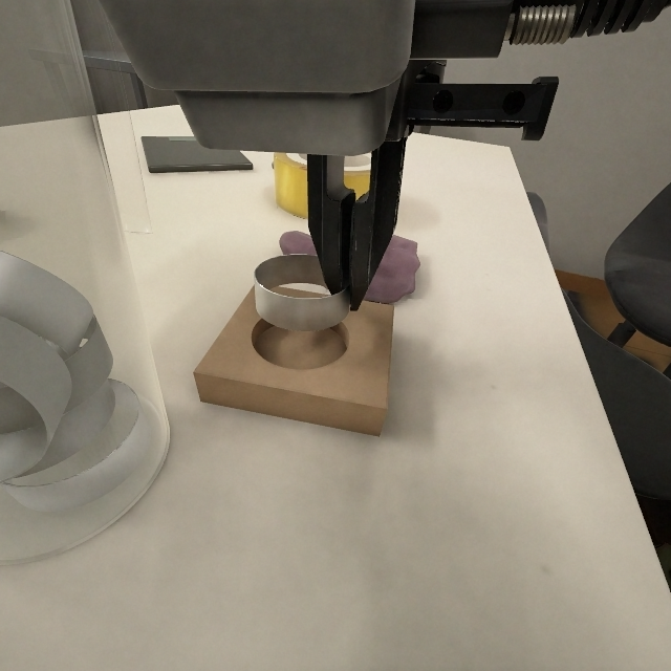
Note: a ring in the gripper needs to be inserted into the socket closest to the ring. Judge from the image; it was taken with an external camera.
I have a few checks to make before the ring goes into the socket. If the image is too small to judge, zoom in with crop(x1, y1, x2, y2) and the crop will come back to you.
crop(240, 230, 410, 400)
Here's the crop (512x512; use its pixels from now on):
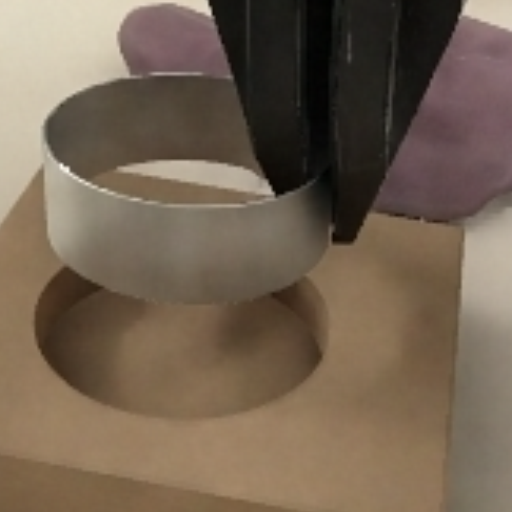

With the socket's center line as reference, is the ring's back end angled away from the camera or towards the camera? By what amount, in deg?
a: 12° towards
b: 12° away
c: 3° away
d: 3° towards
c

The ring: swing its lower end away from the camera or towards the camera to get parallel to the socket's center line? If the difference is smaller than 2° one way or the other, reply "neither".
Away

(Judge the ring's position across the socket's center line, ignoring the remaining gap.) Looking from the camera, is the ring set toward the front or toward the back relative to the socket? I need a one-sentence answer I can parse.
It is set toward the back.
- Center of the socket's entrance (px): (184, 315)
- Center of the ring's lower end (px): (190, 224)
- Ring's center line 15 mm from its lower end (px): (192, 145)
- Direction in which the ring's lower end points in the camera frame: [-0.08, 0.80, 0.59]
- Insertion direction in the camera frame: [-0.08, 0.77, 0.64]
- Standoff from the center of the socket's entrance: 12.6 mm
